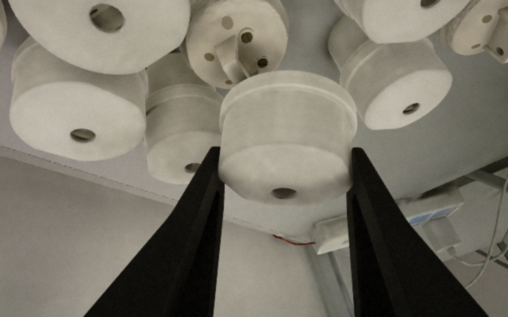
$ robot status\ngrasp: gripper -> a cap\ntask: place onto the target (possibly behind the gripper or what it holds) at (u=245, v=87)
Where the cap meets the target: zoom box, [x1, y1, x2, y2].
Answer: [210, 30, 400, 220]
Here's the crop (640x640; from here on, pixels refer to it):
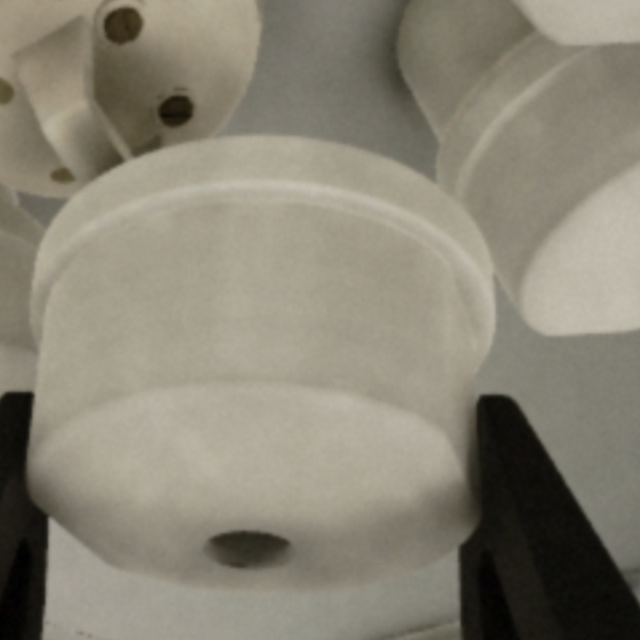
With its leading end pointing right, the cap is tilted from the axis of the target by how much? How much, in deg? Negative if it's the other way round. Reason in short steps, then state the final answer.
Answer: Leading end at [258, 298]
30 mm back along its center line: [249, 539]
If it were straight, that would be at [348, 526]
The difference has a component of 97.8 px left
At about 10.19 px/mm, that's 97.8 / 10.19 = 9.6 mm
Its back end leans asin(9.6 / 30) = 19° that way, so its leading end points right
Final answer: 19
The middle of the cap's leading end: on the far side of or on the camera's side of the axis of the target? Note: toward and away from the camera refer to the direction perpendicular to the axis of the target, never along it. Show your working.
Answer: Leading end at [258, 298], target at [117, 192]
Gap along the axis ≈ 16.4 mm
Pushed straight on, it lands at [217, 197]
Its miss has a component of 40.2 px away from the camera
Scale that way ≈ 5.86 px/mm
Offset = 40.2 / 5.86 = 6.9 mm
Final answer: Far side
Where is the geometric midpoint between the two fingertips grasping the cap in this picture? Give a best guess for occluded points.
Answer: [251, 422]
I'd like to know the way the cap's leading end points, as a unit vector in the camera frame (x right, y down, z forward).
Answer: [0.08, -0.86, 0.50]
